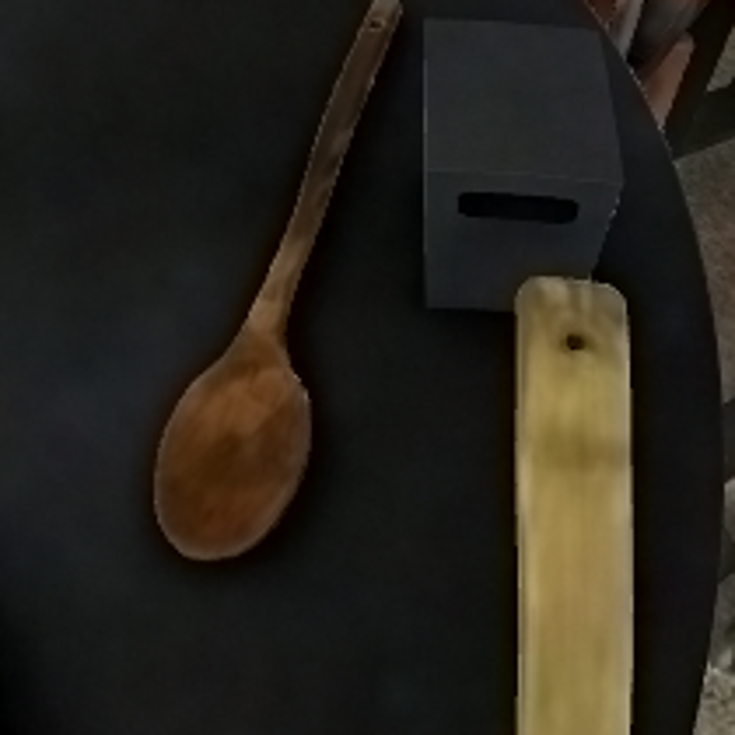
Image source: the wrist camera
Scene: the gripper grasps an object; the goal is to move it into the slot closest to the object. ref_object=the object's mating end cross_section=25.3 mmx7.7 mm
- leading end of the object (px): (570, 284)
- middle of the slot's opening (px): (517, 207)
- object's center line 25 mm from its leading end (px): (576, 372)
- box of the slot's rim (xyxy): [455, 192, 578, 223]
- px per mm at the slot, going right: 4.4
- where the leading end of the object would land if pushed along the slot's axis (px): (565, 219)
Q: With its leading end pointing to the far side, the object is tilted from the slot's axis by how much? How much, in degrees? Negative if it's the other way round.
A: 4
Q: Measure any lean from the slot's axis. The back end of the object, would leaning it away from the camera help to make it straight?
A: Yes
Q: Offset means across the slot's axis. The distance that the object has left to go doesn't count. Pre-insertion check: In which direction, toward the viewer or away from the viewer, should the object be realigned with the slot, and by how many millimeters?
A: Toward the viewer, 5 mm
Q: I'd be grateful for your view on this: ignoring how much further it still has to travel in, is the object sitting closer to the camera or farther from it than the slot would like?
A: farther
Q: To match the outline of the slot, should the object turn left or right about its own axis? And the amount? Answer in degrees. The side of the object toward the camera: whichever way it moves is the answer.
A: 2 degrees left
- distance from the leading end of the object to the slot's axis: 12 mm
